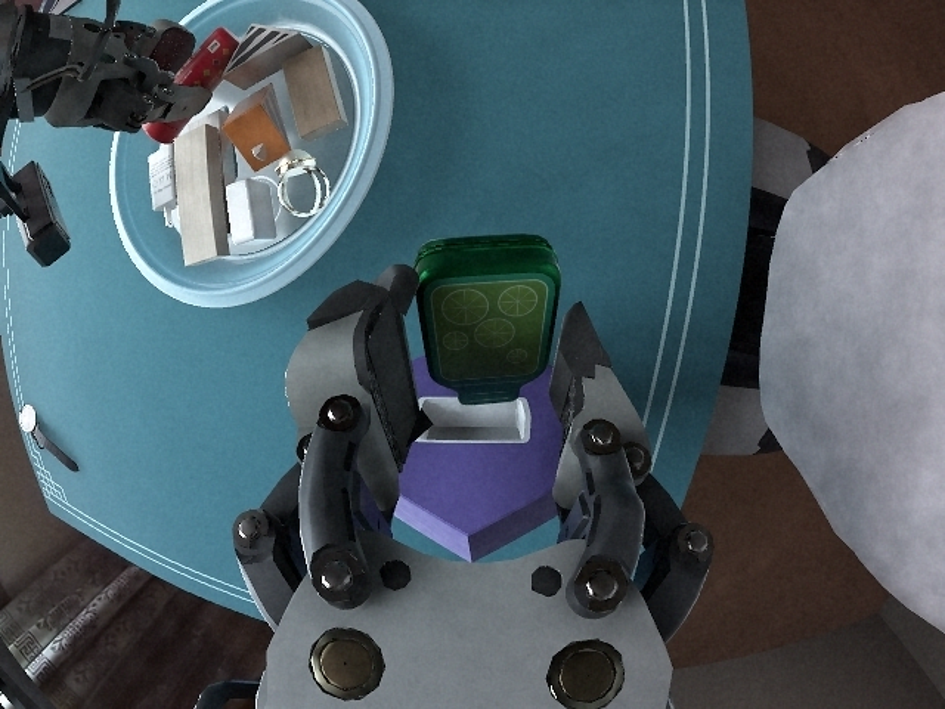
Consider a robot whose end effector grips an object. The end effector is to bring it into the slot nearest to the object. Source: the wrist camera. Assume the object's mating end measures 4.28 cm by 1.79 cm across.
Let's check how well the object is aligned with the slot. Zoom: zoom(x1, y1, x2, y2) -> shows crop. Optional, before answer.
zoom(310, 200, 650, 540)
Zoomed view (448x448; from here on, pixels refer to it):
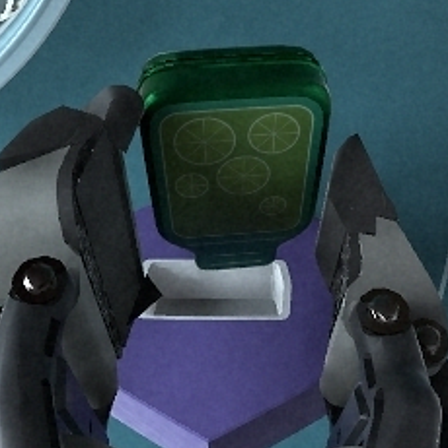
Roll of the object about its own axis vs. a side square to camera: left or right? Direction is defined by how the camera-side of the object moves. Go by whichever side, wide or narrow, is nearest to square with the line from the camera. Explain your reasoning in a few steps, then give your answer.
Across its leading end, its midline runs from [195, 251] to [270, 245]
Square to the camera, that would run from [195, 248] to [271, 248]
So it's rolled about 6° right
=> Right
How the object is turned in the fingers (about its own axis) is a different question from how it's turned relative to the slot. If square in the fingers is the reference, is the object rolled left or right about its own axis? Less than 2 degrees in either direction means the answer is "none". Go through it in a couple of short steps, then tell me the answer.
Across its leading end, its midline runs from [195, 251] to [270, 245]
Square in the fingers, that would run from [195, 247] to [271, 249]
So it's rolled about 7° right
=> Right
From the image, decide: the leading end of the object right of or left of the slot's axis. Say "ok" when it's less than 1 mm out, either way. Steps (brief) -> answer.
Leading end at [233, 248], slot at [213, 288]
Gap along the axis ≈ 22.0 mm
Pushed straight in, it lands at [233, 288]
Its miss has a component of 20.5 px right
Scale that way ≈ 3.07 px/mm
Offset = 20.5 / 3.07 = 6.7 mm
=> Right
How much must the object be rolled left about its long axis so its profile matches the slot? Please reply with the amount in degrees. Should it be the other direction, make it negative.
6
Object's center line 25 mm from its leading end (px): [233, 191]
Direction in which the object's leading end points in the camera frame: [0.03, 0.66, 0.75]
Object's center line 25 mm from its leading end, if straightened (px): [232, 190]
